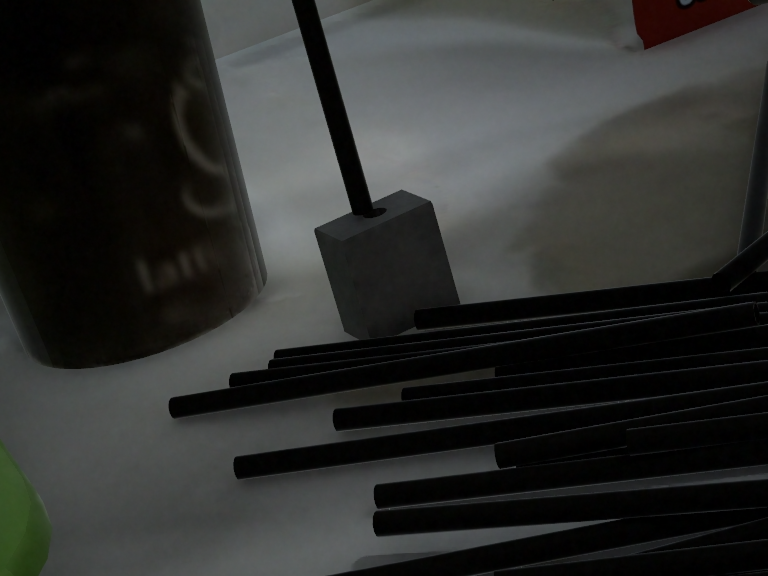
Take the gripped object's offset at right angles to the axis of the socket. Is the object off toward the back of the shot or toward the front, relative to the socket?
Toward the back
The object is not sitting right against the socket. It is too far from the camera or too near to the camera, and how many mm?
Too far from the camera, by 1.6 mm.
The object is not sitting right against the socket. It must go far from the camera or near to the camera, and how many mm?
Near to the camera, by 1.6 mm.
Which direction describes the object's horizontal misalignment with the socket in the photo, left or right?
Left
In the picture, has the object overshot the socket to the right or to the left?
It has overshot to the left.
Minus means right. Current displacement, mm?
2.1 mm
